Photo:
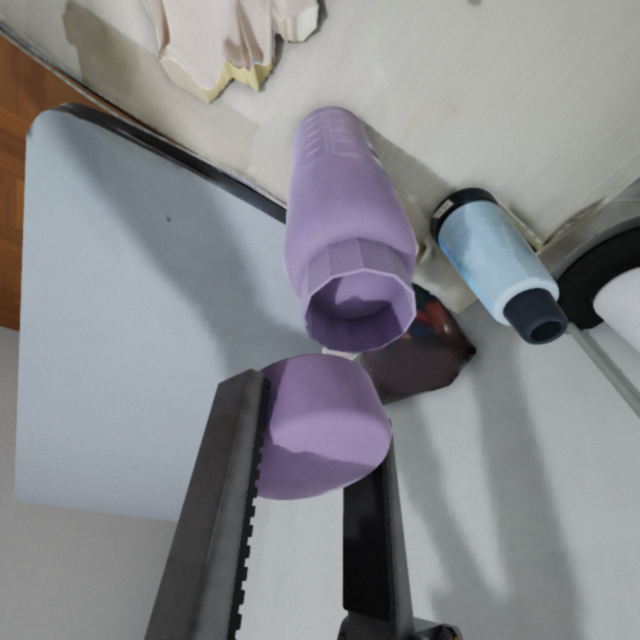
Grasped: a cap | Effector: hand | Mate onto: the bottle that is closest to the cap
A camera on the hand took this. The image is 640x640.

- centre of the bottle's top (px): x=359, y=316
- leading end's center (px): x=303, y=401
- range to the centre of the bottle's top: 14.0 cm
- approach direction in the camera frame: [-0.03, -0.69, 0.72]
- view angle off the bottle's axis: 43.8 degrees
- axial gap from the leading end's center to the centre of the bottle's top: 30.6 mm
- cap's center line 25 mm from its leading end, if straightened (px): x=303, y=464
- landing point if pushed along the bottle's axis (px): x=304, y=343
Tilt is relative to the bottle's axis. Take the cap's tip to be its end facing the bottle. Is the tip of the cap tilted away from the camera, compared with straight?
Yes
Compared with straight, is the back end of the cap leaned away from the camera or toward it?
Toward the camera
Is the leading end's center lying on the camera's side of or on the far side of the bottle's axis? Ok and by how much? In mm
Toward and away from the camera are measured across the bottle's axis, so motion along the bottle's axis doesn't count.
far side, 15.2 mm
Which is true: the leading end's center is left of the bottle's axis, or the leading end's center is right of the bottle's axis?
left
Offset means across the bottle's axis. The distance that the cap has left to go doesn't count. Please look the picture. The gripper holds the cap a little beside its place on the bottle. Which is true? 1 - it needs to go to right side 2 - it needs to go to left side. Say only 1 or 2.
1
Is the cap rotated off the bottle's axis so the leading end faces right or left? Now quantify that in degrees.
left, 11.1 degrees
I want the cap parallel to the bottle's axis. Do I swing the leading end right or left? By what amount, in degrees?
right, 11.1 degrees
